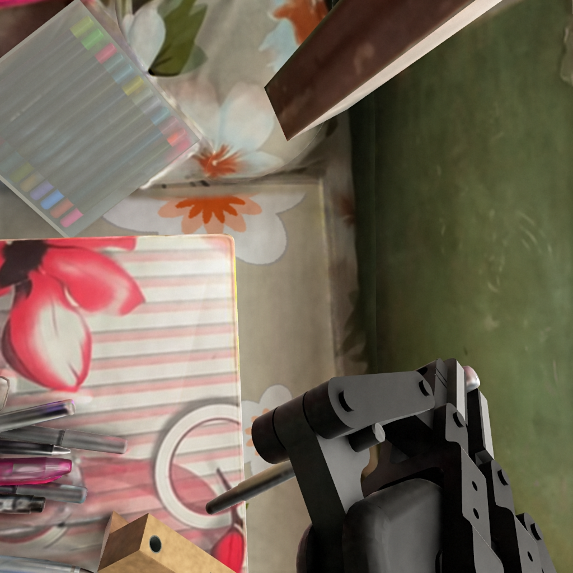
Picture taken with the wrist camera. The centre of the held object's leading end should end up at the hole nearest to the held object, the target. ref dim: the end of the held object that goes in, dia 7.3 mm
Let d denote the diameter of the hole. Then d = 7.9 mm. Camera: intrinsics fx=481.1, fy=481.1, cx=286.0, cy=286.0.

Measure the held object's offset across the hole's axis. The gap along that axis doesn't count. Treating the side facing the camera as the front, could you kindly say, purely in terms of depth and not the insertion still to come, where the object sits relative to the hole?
Behind it

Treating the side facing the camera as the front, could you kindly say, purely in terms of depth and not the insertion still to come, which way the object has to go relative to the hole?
Toward the front

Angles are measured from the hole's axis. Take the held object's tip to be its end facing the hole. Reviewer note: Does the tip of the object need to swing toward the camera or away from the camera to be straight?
The tip needs to swing 7° toward the camera.

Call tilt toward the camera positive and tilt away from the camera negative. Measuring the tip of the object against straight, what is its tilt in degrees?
-7°

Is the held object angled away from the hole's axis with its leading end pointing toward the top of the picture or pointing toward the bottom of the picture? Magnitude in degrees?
1 deg up

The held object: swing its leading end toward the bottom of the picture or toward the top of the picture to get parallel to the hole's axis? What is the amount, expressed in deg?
1 deg down

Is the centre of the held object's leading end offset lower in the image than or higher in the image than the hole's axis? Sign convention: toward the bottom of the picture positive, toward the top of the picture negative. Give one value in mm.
-3

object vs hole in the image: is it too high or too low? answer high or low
high
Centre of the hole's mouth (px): (155, 544)
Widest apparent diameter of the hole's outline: 16 px
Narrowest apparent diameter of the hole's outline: 11 px
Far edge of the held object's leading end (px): (212, 507)
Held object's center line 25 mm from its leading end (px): (242, 492)
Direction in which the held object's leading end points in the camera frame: [-0.75, 0.53, 0.40]
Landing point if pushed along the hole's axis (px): (161, 533)
